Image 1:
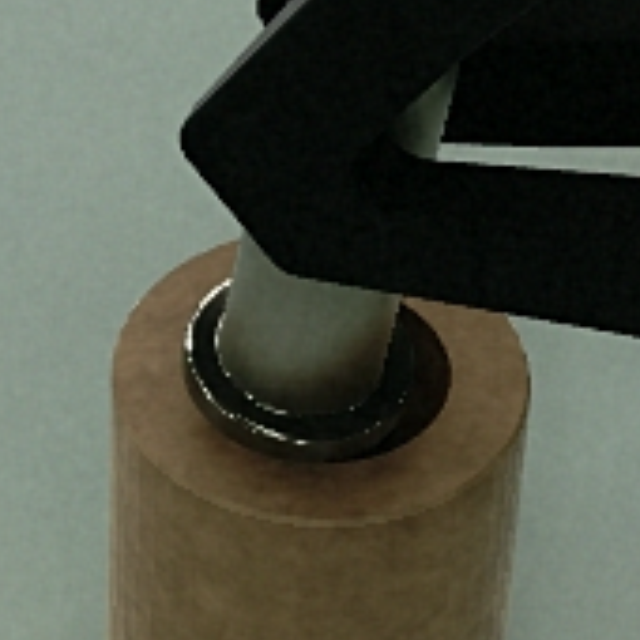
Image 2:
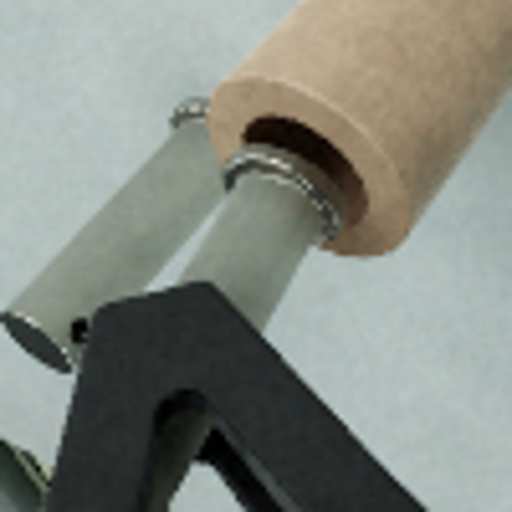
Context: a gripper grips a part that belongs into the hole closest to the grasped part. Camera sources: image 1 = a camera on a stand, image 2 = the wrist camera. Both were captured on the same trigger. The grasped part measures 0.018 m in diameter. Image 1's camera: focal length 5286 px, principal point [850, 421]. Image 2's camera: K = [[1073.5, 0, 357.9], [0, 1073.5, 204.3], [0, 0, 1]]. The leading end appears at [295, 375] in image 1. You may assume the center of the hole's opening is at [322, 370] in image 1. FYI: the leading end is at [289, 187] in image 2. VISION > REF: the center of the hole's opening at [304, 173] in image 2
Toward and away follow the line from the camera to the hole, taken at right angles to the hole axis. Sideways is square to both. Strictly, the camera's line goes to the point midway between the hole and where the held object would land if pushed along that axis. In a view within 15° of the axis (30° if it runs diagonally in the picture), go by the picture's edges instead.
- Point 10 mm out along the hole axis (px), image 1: [327, 278]
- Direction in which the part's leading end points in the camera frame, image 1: [-0.23, 0.62, 0.75]
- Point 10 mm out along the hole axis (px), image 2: [261, 224]
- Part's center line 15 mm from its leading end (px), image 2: [238, 274]
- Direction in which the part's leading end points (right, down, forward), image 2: [0.40, -0.76, 0.51]
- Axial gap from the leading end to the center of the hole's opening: 1.4 mm
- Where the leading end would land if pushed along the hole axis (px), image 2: [295, 180]
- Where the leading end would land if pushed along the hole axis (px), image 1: [294, 388]

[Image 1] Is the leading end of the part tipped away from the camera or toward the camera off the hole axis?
Away

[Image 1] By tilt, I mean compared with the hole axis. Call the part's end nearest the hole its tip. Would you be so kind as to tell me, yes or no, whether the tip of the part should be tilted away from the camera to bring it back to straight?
No

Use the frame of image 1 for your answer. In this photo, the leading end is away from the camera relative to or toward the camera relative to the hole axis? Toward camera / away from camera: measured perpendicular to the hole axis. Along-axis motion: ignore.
Toward

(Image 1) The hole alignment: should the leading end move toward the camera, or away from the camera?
Away

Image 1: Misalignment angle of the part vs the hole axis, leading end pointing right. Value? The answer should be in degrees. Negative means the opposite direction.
-6.6

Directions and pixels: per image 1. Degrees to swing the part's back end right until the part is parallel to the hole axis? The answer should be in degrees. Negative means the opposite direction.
-6.6

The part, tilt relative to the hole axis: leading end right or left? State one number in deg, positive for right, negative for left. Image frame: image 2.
-8.4

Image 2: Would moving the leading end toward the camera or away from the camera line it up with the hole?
Toward

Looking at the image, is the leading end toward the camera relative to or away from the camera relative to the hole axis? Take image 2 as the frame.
Away
